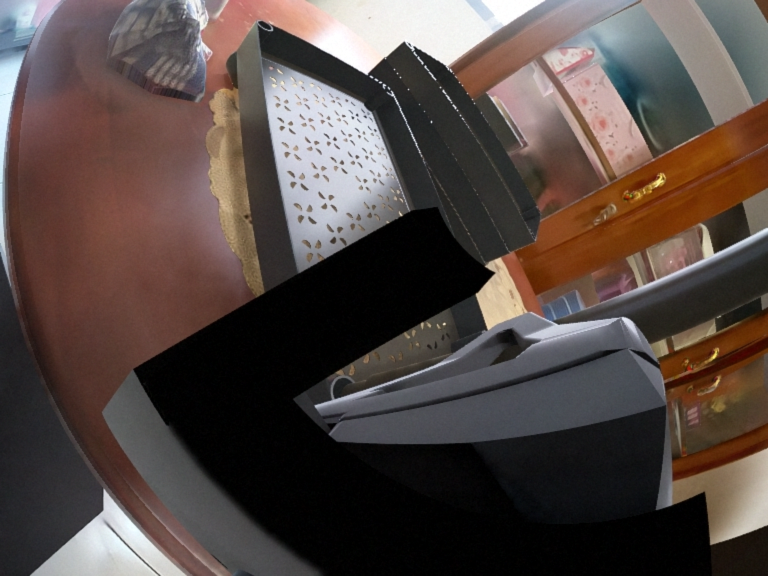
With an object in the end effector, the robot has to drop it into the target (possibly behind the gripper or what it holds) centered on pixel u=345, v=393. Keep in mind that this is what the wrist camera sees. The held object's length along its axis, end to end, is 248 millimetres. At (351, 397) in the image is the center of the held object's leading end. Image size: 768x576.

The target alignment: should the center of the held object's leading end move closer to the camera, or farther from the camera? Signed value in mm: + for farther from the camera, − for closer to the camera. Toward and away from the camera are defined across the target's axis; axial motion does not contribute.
-2.1
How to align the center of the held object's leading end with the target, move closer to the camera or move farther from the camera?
Closer
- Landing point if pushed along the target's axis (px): (349, 398)
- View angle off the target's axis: 40 degrees
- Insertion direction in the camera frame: [-0.71, 0.36, 0.60]
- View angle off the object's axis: 42 degrees
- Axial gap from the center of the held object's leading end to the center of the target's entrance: 1.3 mm
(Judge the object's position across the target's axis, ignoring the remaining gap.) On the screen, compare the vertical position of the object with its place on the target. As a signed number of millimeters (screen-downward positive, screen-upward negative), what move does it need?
-2.9 mm
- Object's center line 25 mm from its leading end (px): (391, 390)
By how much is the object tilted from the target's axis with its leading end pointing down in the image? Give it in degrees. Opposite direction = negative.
0
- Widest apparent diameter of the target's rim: 29 px
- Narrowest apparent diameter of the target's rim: 22 px
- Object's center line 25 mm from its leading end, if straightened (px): (390, 389)
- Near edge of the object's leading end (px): (340, 400)
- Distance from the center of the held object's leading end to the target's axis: 3.6 mm
